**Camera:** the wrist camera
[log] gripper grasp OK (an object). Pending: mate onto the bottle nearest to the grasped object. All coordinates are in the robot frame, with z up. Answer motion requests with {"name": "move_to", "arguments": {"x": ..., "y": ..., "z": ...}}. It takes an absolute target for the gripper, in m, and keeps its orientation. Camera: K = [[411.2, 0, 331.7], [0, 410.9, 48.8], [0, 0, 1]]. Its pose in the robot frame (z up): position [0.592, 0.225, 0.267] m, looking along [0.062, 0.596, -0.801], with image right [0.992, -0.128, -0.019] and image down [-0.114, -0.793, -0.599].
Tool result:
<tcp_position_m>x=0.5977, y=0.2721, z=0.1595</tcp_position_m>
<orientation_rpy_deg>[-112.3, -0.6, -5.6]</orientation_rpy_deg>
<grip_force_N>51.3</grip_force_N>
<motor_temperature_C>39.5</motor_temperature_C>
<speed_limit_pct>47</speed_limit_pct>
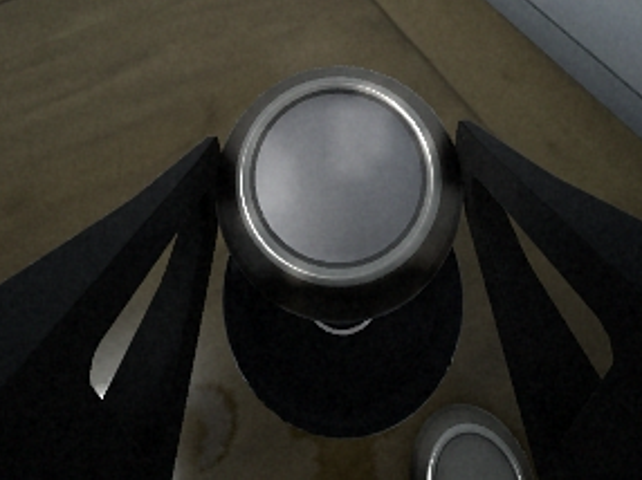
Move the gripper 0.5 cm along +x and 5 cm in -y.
{"name": "move_to", "arguments": {"x": 0.6027, "y": 0.2221, "z": 0.1595}}

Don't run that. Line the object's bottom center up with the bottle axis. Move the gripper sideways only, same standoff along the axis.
{"name": "move_to", "arguments": {"x": 0.5955, "y": 0.2501, "z": 0.1595}}
